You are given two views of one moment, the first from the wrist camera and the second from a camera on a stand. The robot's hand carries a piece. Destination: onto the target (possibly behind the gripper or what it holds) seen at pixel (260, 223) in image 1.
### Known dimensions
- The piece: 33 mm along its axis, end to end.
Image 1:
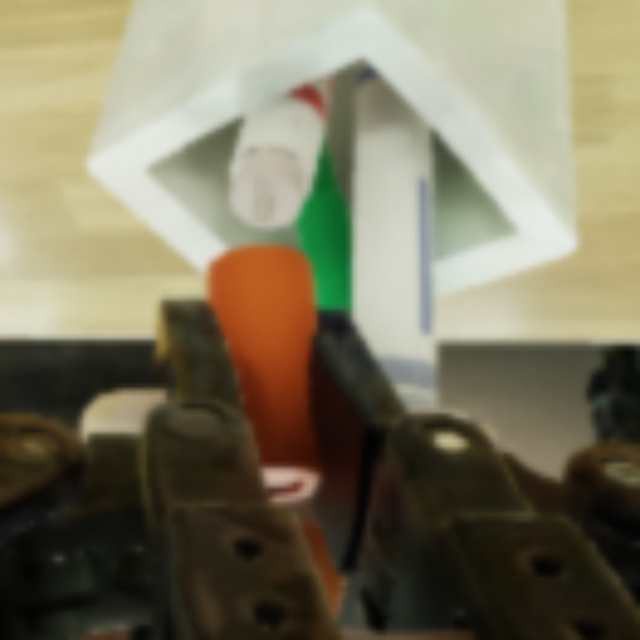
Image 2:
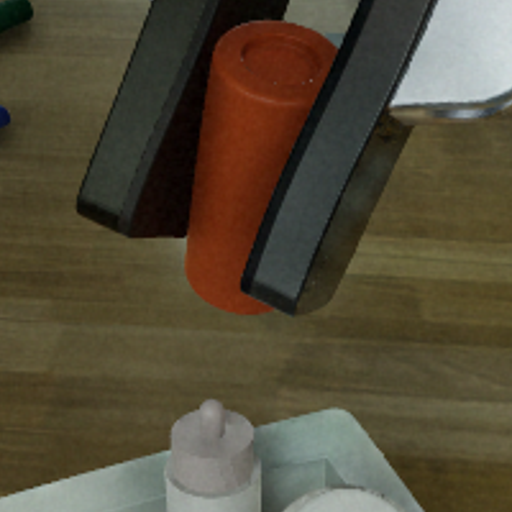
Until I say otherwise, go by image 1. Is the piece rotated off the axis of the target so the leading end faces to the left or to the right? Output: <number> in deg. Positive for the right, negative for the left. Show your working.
Leading end at (258, 270)
30 mm back along its center line: (271, 464)
If it were straight, that would be at (230, 447)
The difference has a component of 44.1 px to the right
At about 7.52 px/mm, that's 44.1 / 7.52 = 5.9 mm
Its rear end leans asin(5.9 / 30) = 11° that way, so its leading end points to the left
So: -11
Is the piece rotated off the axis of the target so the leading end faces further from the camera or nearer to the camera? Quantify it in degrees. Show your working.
If it were straight, the piece would be seen about 52° from end-on
It's seen about 61° from end-on
Its rear end leans 61 - 52 = 9° further from the camera, so its leading end points nearer to the camera
So: Nearer, 9°
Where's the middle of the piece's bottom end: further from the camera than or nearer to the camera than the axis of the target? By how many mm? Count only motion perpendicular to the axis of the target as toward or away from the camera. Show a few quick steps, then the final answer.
Image 1: leading end at (258, 270), target at (260, 223)
Image 2: leading end at (243, 270), target at (211, 403)
Let g be the gap along the axis, d the offset away from image 1's camera, and s the offset to the right in image 1
s ≈ 0.9 mm
In image 1 it looks 6.9 mm out along the axis: 0.77 g + 0.64 d = 6.9
In image 2 it looks 17.8 mm out along the axis: 0.73 g - 0.62 d - 0.29 s = 17.8
Solving: g = 16.8 mm, d = -9.4 mm
So: Nearer, 9.4 mm
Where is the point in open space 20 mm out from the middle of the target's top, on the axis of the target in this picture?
(244, 322)
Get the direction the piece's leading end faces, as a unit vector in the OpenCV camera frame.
[0.02, -0.85, 0.52]
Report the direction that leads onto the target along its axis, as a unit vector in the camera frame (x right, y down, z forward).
[0.22, -0.75, 0.62]
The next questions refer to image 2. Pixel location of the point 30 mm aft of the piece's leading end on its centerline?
(277, 81)
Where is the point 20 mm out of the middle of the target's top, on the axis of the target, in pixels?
(207, 287)
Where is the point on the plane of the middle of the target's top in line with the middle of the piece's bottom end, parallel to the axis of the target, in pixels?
(243, 365)
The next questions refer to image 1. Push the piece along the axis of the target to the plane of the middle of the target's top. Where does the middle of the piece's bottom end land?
(272, 187)
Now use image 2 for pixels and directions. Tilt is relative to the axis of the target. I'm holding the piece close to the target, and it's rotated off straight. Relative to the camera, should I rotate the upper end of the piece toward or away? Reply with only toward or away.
away
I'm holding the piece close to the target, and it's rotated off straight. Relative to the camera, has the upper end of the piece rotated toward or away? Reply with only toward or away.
toward
